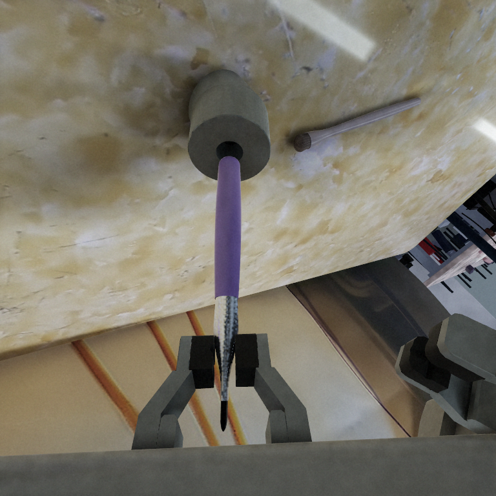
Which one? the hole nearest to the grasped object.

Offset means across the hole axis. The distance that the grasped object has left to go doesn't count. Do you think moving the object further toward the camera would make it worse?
Yes
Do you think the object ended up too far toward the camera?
Yes
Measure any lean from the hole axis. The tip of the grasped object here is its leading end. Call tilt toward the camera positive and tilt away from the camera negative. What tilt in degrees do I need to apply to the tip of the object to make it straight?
-9.1°
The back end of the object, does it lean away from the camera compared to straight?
Yes
